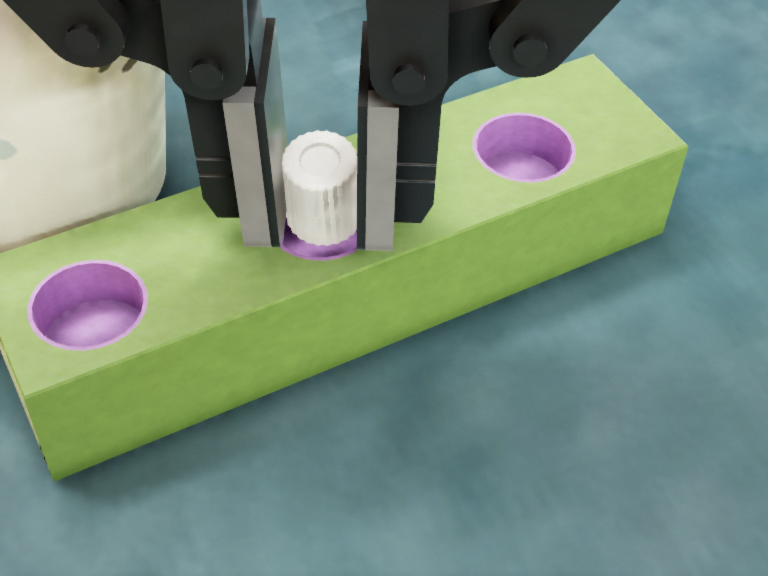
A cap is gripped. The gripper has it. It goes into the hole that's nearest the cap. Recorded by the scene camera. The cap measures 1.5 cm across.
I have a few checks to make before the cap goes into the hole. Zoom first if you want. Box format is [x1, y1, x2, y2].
[200, 100, 400, 300]
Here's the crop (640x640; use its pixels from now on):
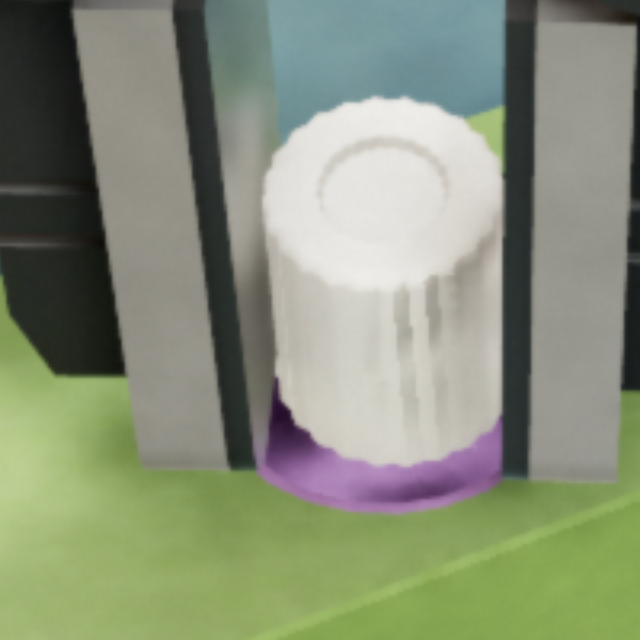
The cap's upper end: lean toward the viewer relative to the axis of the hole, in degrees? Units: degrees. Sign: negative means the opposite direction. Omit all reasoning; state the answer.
10
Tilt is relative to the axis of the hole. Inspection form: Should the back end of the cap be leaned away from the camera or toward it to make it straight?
The back end should be leaned 10° away from the camera.
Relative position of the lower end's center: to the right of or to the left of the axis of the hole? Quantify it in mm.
right, 0.7 mm
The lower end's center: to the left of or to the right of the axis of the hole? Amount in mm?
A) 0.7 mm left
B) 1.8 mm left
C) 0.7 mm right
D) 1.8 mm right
C
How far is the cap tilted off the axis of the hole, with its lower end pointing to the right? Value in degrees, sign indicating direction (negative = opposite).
2
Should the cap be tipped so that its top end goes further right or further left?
right
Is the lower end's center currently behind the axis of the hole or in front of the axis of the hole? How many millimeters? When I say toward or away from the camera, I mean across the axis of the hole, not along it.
in front, 0.4 mm
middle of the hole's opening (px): (387, 383)
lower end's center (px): (398, 367)
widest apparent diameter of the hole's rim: 328 px
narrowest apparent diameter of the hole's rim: 234 px
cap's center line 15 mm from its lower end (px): (385, 219)
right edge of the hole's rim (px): (550, 380)
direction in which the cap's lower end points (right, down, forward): [0.01, 0.52, 0.86]
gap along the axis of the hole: 1.8 mm
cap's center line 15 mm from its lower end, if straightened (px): (395, 186)
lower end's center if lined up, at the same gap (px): (386, 362)
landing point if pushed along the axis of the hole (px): (399, 388)
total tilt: 10°
